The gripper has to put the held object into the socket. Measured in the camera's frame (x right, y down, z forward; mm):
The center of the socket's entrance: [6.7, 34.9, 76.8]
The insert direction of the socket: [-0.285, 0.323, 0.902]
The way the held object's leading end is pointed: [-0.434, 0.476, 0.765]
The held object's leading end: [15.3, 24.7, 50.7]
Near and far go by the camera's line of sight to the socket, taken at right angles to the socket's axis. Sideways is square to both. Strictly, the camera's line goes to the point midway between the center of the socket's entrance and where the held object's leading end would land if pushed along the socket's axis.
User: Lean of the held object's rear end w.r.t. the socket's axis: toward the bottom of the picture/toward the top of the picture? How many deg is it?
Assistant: 13 degrees up

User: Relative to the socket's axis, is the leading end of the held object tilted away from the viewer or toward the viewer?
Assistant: toward

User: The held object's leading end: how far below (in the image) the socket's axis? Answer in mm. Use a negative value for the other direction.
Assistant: -0.9
